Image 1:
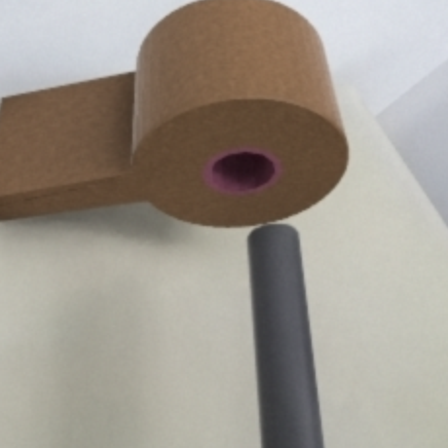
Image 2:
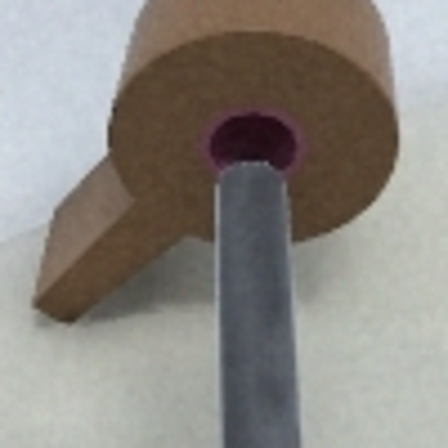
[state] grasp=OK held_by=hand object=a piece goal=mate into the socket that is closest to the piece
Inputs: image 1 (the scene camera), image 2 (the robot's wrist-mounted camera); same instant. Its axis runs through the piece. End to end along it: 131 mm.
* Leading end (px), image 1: (272, 230)
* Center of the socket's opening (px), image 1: (242, 172)
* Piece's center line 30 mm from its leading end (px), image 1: (286, 382)
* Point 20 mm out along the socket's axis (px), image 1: (249, 246)
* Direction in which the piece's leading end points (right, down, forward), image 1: [-0.09, -0.86, 0.50]
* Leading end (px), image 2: (250, 180)
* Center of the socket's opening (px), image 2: (253, 147)
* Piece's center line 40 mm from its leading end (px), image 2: (258, 375)
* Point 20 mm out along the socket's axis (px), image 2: (248, 214)
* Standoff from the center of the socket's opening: 19.8 mm
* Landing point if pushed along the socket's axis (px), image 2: (255, 114)
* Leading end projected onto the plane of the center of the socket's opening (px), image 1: (263, 156)
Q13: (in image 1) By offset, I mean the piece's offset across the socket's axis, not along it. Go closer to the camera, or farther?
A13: Farther.
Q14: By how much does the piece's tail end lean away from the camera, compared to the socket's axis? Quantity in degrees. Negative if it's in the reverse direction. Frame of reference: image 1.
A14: 7
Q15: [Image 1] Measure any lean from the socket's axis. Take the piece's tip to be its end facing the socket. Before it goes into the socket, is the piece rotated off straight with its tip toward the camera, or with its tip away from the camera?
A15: It's rotated with its tip toward the camera.
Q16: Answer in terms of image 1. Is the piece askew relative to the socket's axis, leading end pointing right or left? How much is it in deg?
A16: Right, 2°
